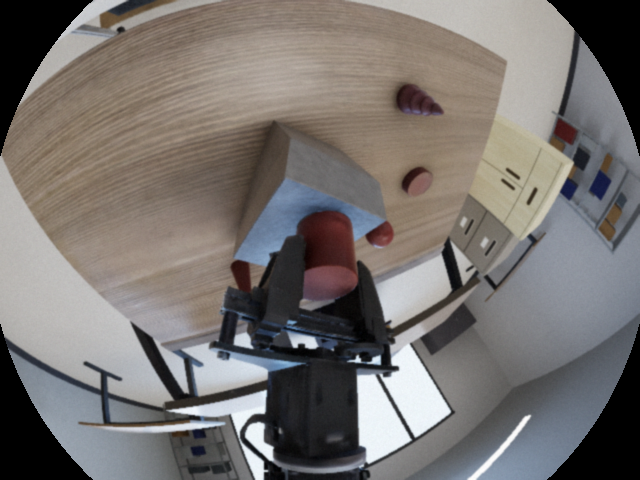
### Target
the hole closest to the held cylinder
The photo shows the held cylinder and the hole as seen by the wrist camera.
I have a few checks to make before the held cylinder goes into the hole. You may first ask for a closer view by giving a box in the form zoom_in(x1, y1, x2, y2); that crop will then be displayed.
zoom_in(240, 180, 400, 340)
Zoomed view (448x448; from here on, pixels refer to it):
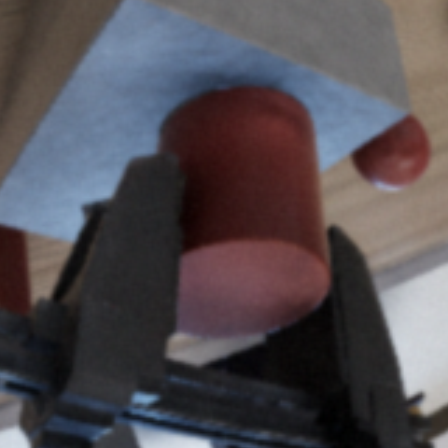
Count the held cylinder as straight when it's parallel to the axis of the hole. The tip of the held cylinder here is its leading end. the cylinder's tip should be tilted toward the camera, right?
yes
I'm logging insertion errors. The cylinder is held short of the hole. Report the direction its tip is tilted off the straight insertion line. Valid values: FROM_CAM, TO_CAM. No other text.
FROM_CAM
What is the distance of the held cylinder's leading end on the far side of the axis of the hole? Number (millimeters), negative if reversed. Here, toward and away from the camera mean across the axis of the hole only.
-7
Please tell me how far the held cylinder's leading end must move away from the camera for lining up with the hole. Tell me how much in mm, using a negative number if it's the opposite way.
7
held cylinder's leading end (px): (234, 147)
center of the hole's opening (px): (233, 133)
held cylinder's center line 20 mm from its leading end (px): (236, 214)
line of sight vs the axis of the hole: 57°
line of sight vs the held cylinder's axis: 47°
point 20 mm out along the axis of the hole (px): (234, 204)
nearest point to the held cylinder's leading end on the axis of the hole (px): (233, 162)
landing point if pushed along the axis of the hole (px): (234, 118)
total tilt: 12°
